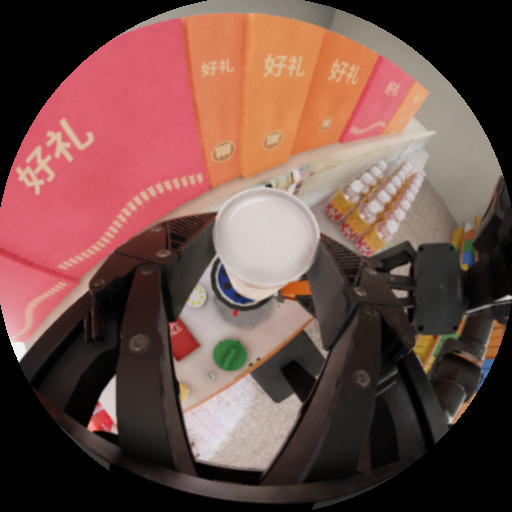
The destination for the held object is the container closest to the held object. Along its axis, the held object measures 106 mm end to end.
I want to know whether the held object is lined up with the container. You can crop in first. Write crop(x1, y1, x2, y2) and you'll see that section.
crop(190, 200, 330, 340)
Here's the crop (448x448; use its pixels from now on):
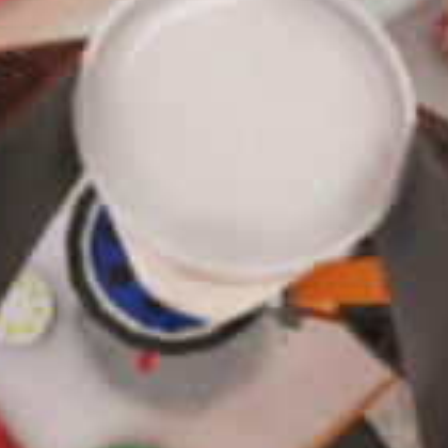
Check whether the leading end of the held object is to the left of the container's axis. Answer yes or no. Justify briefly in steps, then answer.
Leading end at [211, 231], container at [174, 245]
Gap along the axis ≈ 5.7 mm
Pushed straight in, it lands at [210, 235]
Its miss has a component of 36.5 px to the right
Scale that way ≈ 2.81 px/mm
Offset = 36.5 / 2.81 = 13.0 mm
Answer: no
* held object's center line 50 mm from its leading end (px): [223, 190]
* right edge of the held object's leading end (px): [298, 232]
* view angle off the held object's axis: 13 degrees
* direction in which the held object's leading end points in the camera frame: [-0.06, 0.31, 0.95]
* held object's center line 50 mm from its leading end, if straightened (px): [225, 191]
